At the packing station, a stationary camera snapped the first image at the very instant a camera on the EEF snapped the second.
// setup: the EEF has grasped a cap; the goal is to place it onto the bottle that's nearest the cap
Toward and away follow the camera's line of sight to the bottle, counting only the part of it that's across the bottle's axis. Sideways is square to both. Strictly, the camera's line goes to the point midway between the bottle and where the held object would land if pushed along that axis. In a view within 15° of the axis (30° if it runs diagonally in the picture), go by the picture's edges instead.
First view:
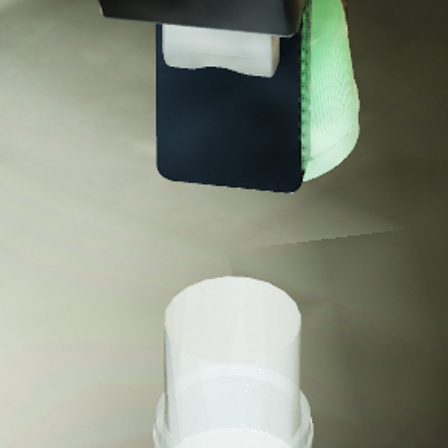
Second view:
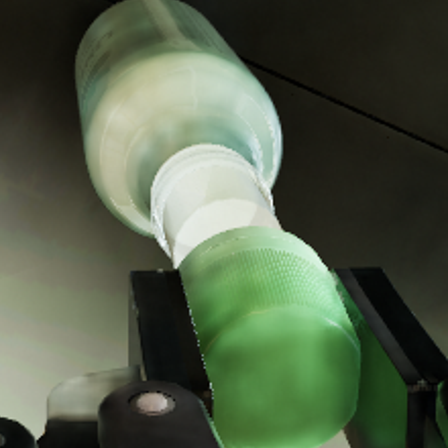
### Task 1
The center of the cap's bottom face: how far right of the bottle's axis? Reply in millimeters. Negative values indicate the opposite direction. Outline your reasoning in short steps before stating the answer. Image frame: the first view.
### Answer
Leading end at (275, 138), bottle at (232, 319)
Gap along the axis ≈ 33.3 mm
Pushed straight on, it lands at (274, 312)
Its miss has a component of 41.4 px right
Scale that way ≈ 6.56 px/mm
Offset = 41.4 / 6.56 = 6.3 mm
Final answer: 6.3

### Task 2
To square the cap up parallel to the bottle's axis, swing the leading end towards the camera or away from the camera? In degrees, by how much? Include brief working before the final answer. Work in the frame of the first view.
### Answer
Leading end at (275, 138)
10 mm back along its center line: (267, 83)
If it were straight, that would be at (275, 83)
The difference has a component of 1.0 px away from the camera
At about 4.07 px/mm, that's 1.0 / 4.07 = 0.2 mm
Its rear end leans asin(0.2 / 10) = 1° that way, so its leading end points towards the camera
Final answer: 1 degree away

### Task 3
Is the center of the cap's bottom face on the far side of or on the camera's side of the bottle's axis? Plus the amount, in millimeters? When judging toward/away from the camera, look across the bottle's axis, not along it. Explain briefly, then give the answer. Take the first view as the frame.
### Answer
The first view: leading end at (275, 138), bottle at (232, 319)
The second view: leading end at (248, 298), bottle at (229, 253)
Let g be the gap along the axis, d the offset away from the first view's camera, and s the offset to the right in the first view
s ≈ 6.3 mm
In the first view it looks 26.6 mm out along the axis: 0.77 g + 0.64 d = 26.6
In the second view it looks -0.2 mm across the axis (right is positive): -0.98 d + 0.22 s = -0.2
Solving: g = 33.2 mm, d = 1.6 mm
Final answer: 1.6 mm to the far side
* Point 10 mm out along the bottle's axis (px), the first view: (232, 267)
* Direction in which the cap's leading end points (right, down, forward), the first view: [0.12, 0.81, 0.57]
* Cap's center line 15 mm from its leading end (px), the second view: (266, 354)
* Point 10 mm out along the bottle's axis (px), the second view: (238, 274)
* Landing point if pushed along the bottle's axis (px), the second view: (215, 222)

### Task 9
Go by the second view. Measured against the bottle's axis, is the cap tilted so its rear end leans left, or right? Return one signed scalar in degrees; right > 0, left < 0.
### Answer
-3

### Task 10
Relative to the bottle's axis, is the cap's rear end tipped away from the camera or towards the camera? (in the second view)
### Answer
Away

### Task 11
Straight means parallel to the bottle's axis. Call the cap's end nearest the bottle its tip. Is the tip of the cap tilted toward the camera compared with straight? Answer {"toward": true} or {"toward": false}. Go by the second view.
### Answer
{"toward": true}
